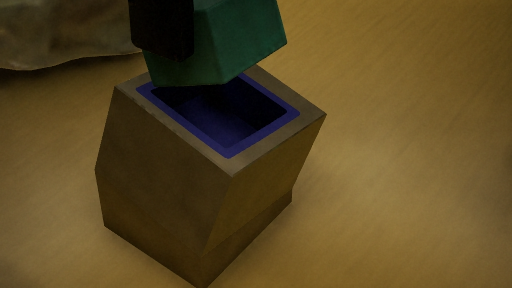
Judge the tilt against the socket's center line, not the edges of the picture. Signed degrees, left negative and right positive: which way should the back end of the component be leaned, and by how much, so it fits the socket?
+34°
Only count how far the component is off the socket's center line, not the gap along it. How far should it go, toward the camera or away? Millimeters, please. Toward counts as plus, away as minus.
-1.9 mm
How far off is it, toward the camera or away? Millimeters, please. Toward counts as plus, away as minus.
+1.9 mm
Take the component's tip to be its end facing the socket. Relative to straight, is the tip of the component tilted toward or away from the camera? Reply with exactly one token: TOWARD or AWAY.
TOWARD
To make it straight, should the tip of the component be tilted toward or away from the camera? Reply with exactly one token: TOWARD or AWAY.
AWAY
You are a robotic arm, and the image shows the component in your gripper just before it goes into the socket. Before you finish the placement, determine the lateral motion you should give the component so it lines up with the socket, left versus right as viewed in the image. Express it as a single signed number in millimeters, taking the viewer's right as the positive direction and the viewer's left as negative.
+3.8 mm
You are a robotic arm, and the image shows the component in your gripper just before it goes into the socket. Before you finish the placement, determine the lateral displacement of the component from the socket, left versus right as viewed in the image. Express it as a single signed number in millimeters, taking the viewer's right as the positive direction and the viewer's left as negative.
-3.8 mm
